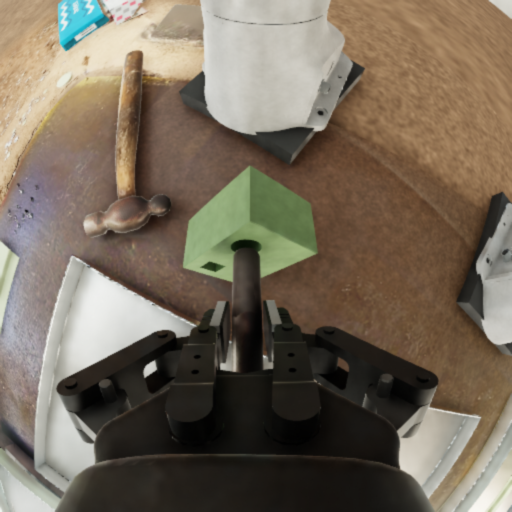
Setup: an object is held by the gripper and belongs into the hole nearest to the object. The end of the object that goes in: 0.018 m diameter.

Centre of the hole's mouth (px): [246, 247]
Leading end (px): [246, 252]
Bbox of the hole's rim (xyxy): [230, 239, 261, 254]
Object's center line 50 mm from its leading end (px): [246, 326]
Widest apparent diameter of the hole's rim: 31 px
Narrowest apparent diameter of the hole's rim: 15 px
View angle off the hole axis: 62°
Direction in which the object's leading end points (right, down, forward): [-0.02, -0.89, 0.45]
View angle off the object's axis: 62°
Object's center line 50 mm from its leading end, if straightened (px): [246, 326]
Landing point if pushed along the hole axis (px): [246, 249]
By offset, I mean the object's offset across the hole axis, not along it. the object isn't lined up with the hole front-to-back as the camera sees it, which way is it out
back, away from the camera
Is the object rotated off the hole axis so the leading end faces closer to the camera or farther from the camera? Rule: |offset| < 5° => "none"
none
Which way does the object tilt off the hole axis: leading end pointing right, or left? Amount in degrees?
0°
